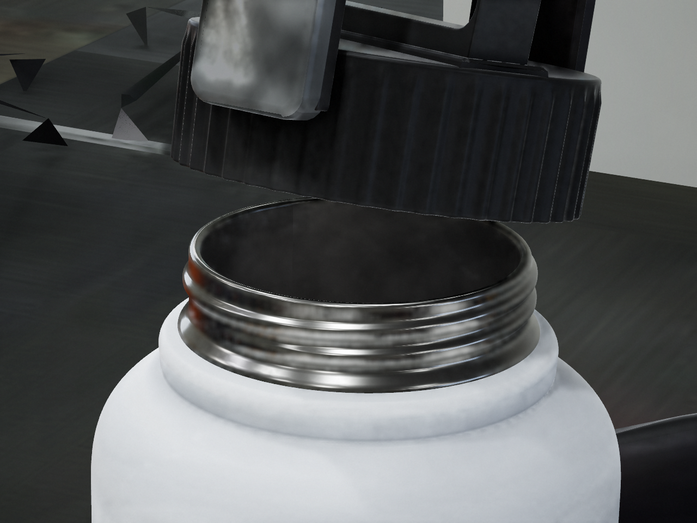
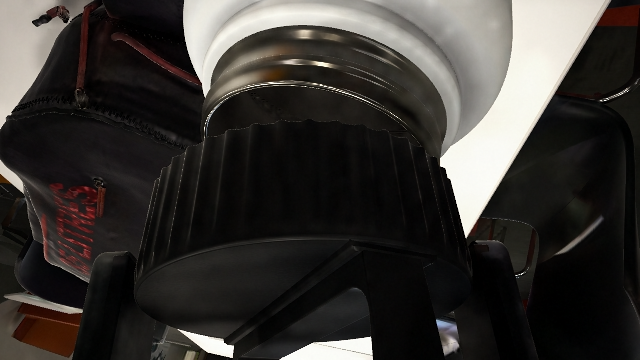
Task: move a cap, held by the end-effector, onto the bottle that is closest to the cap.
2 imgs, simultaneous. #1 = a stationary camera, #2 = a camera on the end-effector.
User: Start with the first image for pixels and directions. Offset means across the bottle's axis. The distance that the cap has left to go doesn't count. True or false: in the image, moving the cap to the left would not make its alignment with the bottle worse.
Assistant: True
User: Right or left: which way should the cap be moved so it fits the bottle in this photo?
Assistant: left
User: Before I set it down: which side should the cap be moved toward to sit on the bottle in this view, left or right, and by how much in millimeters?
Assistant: Left, 2.2 millimeters
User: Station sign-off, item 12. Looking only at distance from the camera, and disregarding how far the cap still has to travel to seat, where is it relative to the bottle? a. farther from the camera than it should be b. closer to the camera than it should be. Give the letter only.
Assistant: b
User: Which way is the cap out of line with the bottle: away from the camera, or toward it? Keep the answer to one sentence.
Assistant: It is out of line toward the camera.
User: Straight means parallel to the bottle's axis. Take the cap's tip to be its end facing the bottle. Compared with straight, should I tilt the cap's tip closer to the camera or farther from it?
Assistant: Farther from the camera.
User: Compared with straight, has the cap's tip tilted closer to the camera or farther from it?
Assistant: Closer to the camera.
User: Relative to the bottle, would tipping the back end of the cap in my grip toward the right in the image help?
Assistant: No
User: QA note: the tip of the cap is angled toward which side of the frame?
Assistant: Left
